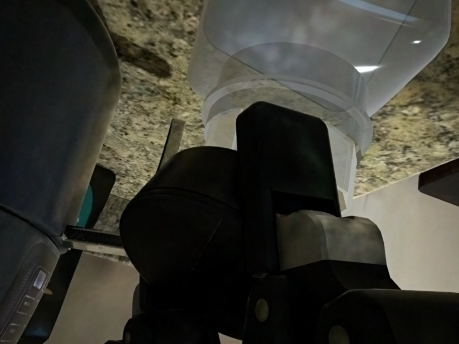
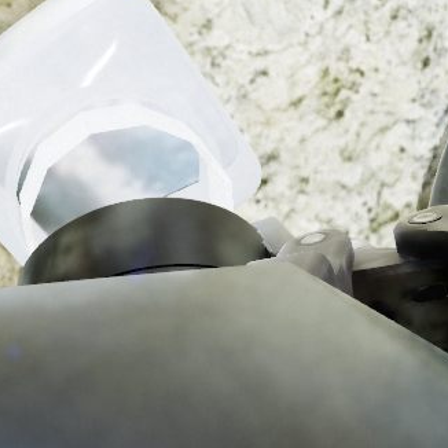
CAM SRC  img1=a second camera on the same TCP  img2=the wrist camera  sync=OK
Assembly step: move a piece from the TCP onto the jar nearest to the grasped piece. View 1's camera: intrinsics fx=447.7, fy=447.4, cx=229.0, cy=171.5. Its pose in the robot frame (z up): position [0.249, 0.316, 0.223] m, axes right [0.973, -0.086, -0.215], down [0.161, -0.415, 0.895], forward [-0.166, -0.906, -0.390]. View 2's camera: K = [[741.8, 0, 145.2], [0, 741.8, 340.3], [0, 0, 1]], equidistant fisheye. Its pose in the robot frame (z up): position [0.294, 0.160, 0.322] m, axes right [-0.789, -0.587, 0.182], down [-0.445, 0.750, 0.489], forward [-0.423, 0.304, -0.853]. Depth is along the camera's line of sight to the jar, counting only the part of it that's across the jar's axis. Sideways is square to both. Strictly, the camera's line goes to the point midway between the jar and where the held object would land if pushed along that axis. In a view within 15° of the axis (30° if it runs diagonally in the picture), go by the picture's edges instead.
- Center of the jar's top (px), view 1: (271, 194)
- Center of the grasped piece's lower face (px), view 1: (241, 222)
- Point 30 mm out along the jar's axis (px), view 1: (252, 295)
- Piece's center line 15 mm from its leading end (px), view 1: (215, 263)
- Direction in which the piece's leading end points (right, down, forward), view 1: [0.46, -0.62, 0.64]
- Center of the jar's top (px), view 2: (131, 224)
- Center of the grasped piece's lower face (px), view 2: (145, 287)
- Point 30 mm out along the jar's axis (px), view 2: (159, 282)
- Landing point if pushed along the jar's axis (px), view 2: (135, 263)
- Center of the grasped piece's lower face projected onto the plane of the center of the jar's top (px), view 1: (250, 182)
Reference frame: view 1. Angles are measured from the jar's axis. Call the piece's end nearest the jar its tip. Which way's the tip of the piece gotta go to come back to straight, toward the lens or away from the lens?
Toward
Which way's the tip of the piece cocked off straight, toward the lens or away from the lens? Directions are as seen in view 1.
Away
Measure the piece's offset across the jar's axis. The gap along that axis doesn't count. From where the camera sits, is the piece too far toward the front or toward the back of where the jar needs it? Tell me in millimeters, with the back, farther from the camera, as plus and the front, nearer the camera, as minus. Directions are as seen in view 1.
-6.5 mm
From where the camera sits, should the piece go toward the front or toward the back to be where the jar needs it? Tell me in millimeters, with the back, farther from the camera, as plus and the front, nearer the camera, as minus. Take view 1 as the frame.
+6.5 mm
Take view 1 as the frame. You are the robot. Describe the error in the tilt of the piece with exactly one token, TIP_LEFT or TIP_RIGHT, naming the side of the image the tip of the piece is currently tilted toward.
TIP_RIGHT
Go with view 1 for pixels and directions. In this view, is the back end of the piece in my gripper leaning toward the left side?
Yes
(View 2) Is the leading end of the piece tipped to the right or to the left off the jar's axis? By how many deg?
10° right
